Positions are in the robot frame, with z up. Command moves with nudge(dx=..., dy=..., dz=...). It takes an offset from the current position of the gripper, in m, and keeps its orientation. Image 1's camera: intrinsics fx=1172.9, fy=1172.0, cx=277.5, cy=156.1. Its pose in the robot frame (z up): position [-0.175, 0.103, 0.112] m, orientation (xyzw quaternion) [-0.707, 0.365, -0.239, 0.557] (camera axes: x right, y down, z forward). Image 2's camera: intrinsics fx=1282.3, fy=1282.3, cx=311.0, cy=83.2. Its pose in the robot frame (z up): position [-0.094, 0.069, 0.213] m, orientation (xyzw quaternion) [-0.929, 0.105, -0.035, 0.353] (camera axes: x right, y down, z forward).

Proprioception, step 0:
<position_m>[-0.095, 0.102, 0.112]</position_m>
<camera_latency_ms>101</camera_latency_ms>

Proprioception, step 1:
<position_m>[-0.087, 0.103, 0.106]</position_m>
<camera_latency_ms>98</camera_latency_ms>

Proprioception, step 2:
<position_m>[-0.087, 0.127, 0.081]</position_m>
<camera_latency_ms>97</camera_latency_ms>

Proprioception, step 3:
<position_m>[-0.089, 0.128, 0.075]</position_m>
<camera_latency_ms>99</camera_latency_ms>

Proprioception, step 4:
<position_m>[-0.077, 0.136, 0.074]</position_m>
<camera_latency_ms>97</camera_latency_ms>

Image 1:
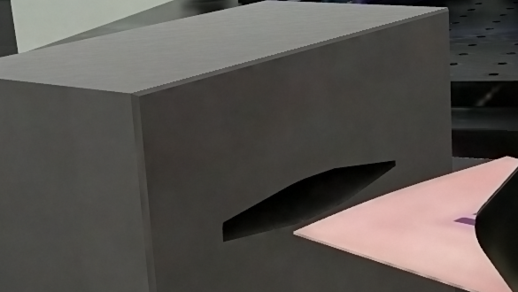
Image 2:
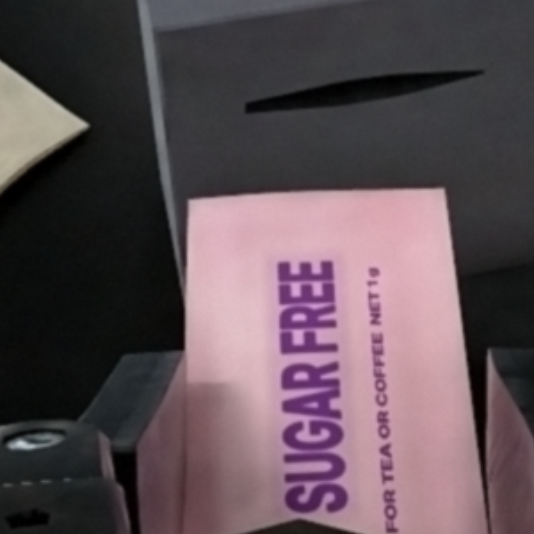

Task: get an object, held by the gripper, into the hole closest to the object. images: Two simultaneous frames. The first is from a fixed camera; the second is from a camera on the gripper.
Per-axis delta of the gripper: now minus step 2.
[0.010, 0.009, -0.007]
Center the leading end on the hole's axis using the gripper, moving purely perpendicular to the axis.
nudge(dx=0.013, dy=0.000, dz=-0.008)
